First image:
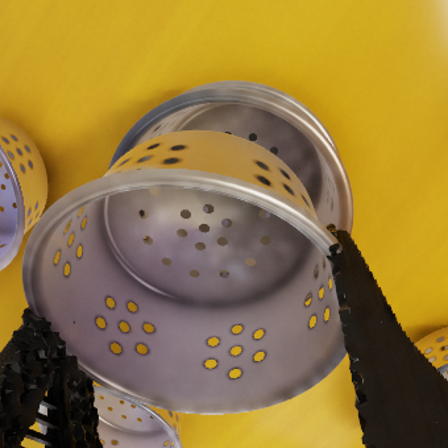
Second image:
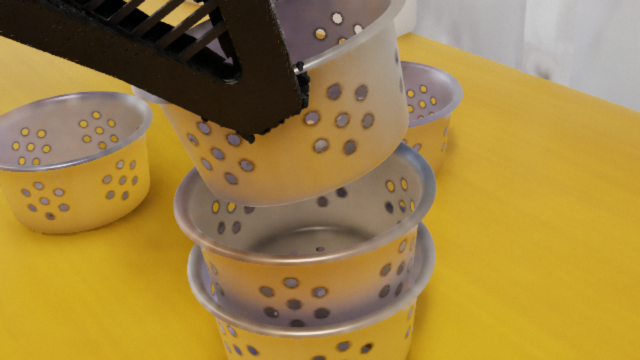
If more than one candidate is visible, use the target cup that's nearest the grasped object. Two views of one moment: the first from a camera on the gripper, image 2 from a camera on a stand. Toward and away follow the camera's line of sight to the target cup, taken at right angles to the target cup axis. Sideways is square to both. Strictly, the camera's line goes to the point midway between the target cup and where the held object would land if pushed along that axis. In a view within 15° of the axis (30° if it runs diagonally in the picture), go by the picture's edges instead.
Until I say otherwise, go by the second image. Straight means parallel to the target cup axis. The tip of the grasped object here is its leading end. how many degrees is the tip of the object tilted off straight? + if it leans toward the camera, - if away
+2°

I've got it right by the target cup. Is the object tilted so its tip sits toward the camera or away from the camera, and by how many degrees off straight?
Tip toward the camera, 2°

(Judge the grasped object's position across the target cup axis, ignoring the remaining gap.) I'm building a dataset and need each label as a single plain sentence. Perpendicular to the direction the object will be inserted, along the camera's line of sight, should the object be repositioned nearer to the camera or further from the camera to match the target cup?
It should be repositioned nearer to the camera.

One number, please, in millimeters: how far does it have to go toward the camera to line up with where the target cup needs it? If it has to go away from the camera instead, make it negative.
+3.6 mm

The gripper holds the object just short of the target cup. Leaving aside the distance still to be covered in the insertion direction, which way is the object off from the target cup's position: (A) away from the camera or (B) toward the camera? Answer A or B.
A

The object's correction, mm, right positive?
-2.0 mm

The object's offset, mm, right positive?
2.0 mm

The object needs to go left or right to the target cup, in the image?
Left

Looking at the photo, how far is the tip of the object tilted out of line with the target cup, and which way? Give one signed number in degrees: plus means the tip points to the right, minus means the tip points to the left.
13°
